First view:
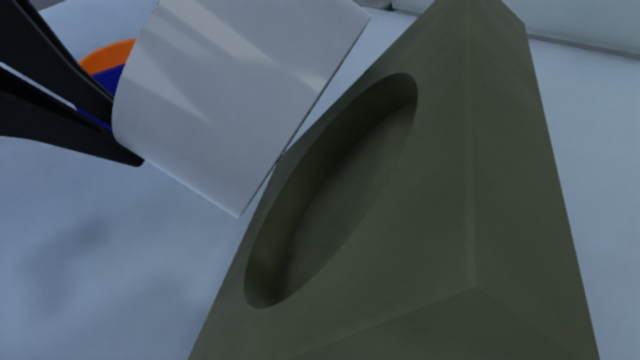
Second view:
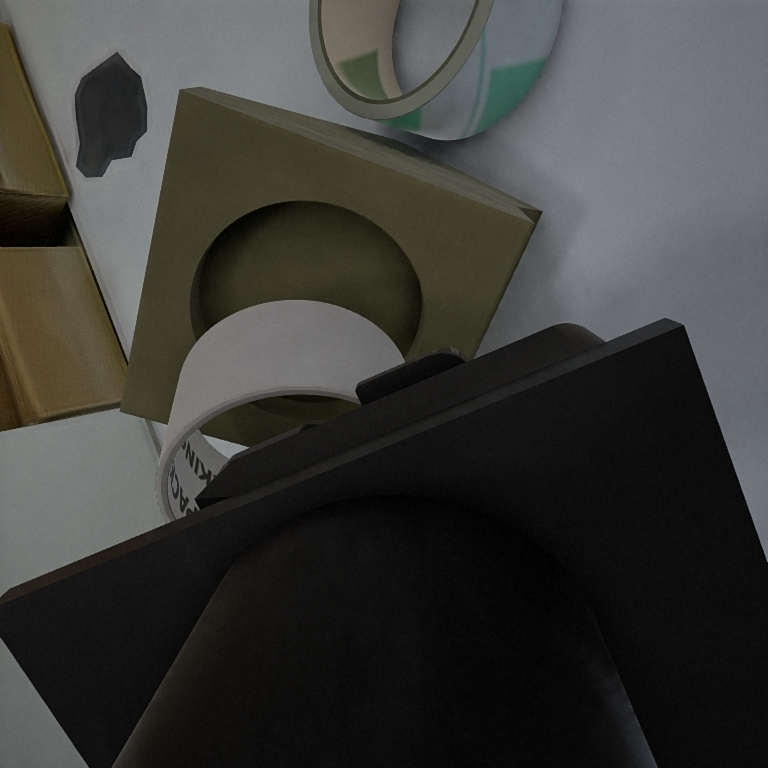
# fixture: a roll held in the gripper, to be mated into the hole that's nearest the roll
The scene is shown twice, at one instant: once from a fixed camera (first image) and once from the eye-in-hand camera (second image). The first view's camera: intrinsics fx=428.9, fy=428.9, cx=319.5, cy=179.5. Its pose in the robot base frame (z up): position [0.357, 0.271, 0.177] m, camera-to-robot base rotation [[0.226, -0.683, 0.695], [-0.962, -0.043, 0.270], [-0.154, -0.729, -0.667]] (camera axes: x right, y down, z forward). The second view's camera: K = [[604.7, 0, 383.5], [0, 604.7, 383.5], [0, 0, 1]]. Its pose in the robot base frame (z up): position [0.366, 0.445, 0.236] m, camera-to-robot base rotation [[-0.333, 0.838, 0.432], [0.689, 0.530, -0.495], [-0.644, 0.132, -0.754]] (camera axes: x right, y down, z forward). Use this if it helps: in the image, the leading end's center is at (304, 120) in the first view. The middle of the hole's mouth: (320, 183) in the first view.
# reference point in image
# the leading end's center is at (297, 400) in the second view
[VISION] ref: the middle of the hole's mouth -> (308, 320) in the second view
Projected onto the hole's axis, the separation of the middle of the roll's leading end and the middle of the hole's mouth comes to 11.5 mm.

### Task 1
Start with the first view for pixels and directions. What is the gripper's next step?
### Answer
Tilt the roll's tail end 10° to the near side, pivoting on its leading end. Shift the roll 14.0 mm toward the bottom of the picture and 22.9 mm to the near side. Then push it straight in.

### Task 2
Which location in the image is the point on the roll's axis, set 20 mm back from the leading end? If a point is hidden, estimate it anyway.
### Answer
(256, 88)

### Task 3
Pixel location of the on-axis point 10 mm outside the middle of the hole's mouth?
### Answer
(294, 165)

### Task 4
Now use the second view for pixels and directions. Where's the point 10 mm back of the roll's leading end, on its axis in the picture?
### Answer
(297, 417)

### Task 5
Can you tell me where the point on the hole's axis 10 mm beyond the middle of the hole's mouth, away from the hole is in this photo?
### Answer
(306, 331)

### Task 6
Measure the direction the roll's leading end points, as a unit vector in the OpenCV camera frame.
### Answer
[-0.13, -0.60, 0.79]

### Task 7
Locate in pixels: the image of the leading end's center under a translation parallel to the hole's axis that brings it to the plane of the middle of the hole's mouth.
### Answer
(300, 385)

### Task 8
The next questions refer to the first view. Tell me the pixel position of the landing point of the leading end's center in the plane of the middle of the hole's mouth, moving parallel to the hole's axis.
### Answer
(329, 138)
